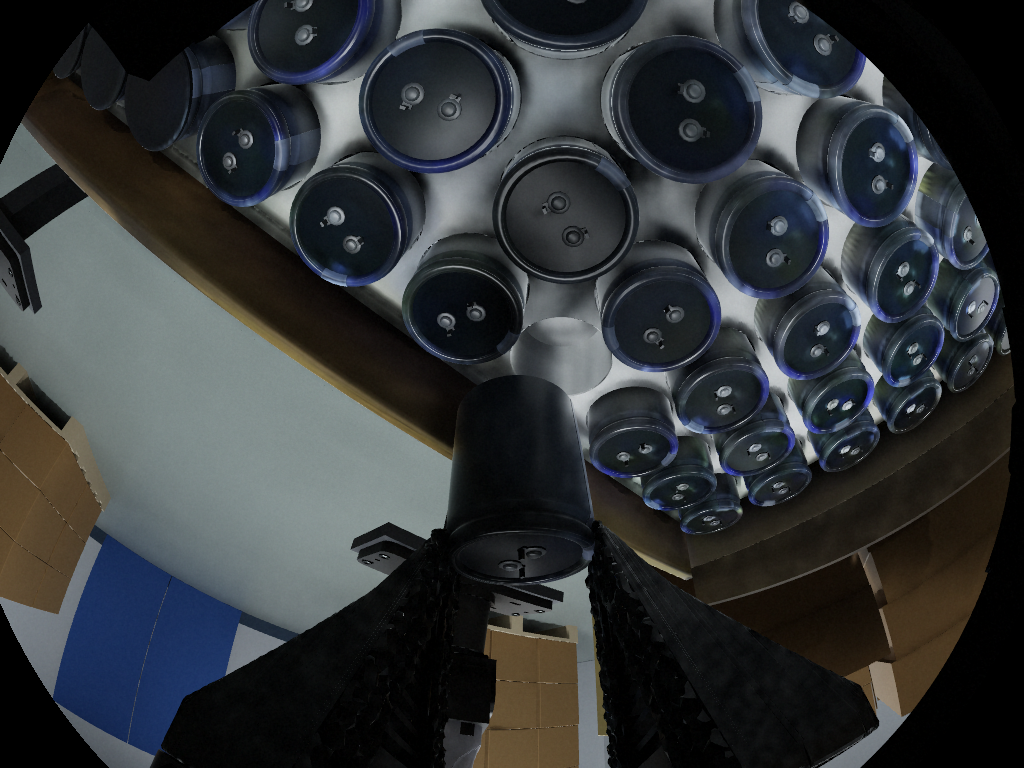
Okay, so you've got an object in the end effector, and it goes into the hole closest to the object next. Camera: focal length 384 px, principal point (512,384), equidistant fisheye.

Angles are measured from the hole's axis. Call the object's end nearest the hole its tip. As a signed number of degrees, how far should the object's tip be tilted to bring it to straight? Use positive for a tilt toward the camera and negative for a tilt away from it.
+2°
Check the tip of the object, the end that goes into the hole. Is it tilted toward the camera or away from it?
Away from it
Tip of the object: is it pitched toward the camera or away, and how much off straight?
Away, 2°
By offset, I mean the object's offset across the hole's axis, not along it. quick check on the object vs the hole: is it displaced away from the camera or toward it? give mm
toward the camera, 1.3 mm
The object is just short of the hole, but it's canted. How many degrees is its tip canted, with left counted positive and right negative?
+7°
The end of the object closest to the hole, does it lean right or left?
It leans left.
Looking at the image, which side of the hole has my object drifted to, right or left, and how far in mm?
Left, 14.5 mm
